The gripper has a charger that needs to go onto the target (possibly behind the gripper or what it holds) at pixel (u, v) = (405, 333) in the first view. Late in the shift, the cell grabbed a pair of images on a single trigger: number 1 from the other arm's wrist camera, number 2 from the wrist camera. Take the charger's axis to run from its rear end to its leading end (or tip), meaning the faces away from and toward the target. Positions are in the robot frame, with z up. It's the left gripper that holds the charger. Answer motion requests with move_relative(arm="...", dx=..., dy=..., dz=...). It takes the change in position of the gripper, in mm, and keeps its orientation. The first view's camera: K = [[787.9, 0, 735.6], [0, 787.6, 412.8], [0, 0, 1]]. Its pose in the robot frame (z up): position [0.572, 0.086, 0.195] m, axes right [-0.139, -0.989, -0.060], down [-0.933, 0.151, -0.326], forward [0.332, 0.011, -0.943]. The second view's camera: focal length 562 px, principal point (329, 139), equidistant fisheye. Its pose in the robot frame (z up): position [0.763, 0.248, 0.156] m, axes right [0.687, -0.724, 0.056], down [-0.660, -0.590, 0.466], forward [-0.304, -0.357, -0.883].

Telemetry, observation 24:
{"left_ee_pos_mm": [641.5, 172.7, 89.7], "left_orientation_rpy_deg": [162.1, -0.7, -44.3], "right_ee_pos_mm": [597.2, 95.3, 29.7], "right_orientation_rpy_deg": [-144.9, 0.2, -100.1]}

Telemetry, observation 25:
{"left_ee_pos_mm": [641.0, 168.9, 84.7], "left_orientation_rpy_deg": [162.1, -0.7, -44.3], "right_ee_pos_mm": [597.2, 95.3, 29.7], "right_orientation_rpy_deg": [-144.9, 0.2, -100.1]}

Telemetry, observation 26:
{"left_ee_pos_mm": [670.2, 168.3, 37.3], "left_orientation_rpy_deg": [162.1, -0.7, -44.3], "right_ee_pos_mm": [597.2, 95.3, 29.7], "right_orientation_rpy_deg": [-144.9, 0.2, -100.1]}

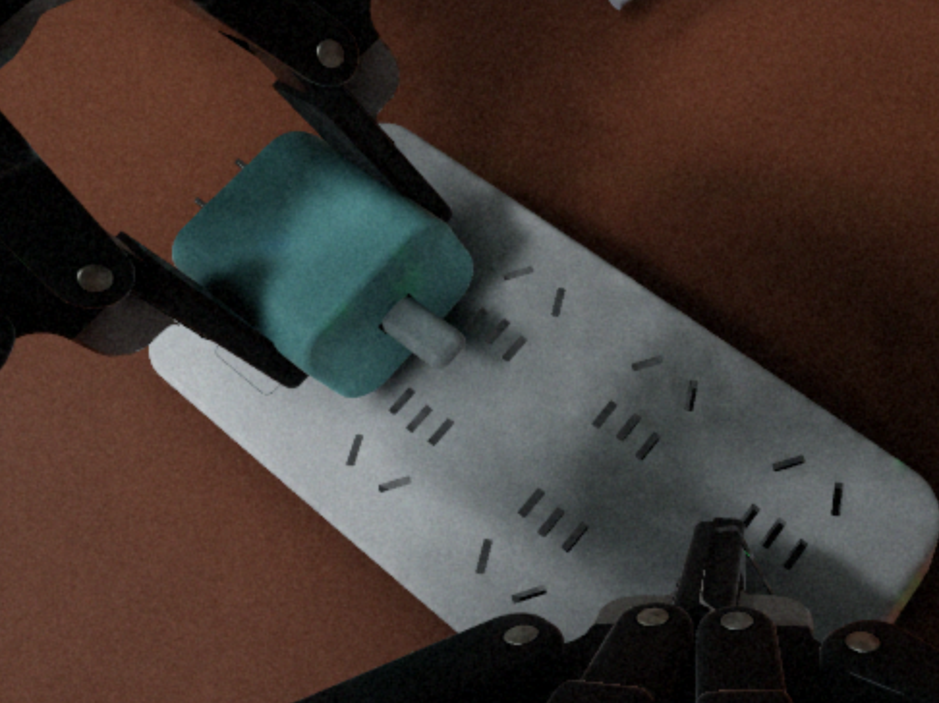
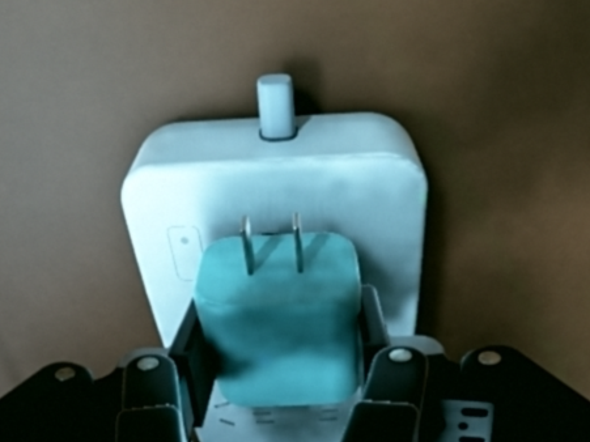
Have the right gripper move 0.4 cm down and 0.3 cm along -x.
move_relative(arm="right", dx=-3.0, dy=0.0, dz=-4.0)
